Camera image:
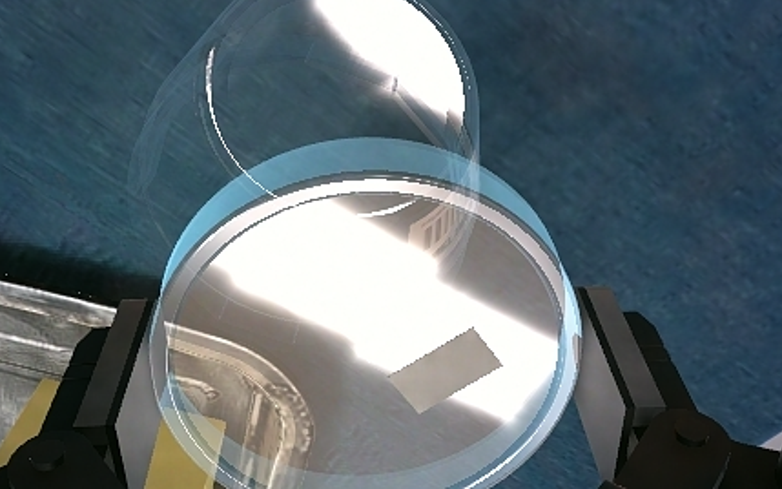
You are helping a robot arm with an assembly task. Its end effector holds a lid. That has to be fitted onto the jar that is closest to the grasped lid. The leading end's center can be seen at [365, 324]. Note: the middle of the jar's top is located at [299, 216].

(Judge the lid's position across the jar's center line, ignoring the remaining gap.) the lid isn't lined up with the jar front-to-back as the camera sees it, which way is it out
back, away from the camera

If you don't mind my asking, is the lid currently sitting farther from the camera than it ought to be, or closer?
farther

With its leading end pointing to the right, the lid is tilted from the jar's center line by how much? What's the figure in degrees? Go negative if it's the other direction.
-8.0

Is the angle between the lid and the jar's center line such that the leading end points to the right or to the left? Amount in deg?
left, 8.0°

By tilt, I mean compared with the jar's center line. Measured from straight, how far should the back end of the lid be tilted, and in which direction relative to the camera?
4.9°, away from the camera

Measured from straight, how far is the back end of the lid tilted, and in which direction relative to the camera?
4.9°, toward the camera

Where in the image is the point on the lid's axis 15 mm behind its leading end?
[369, 370]

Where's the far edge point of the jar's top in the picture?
[272, 341]

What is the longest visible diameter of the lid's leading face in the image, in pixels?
406 px

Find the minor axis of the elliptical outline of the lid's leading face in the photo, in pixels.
335 px

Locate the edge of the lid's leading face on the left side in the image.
[160, 291]

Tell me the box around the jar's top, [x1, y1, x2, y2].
[137, 59, 463, 344]

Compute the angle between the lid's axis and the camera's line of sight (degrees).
35.4°

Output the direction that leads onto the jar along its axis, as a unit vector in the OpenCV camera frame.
[0.08, -0.49, 0.87]

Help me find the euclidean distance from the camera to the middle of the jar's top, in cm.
19.5 cm

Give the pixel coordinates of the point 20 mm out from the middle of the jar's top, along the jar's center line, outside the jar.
[282, 265]

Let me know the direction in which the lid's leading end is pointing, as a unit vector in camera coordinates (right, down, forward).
[-0.07, -0.45, 0.89]

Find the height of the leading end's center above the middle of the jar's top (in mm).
25.7 mm

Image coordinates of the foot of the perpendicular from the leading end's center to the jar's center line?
[277, 281]

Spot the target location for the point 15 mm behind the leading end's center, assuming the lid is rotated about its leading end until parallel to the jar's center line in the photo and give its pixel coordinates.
[357, 373]

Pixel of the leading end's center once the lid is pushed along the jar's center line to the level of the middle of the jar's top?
[377, 255]
